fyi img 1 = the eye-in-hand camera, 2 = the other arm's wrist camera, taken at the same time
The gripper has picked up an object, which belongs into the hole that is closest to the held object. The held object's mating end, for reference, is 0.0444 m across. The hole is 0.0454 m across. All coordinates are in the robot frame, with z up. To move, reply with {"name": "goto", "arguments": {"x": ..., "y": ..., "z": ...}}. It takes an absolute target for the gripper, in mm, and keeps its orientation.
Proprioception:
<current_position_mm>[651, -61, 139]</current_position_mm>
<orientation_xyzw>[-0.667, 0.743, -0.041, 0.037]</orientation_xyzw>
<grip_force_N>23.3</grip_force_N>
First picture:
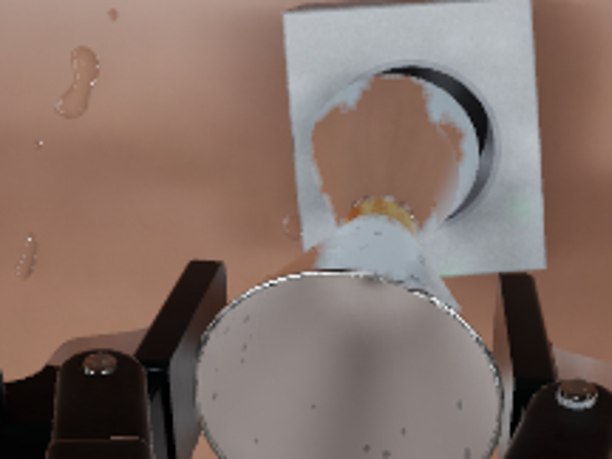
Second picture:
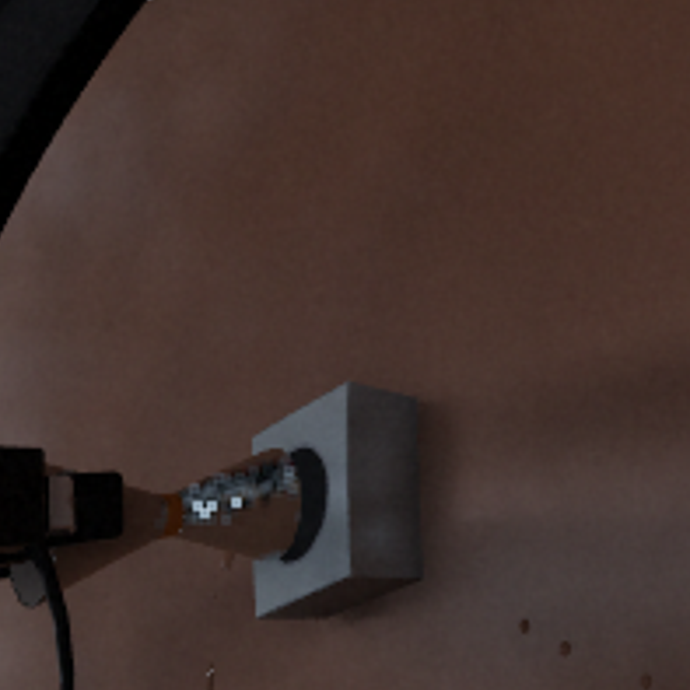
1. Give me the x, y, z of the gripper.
[651, -61, 139]
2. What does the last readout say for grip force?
23.3 N
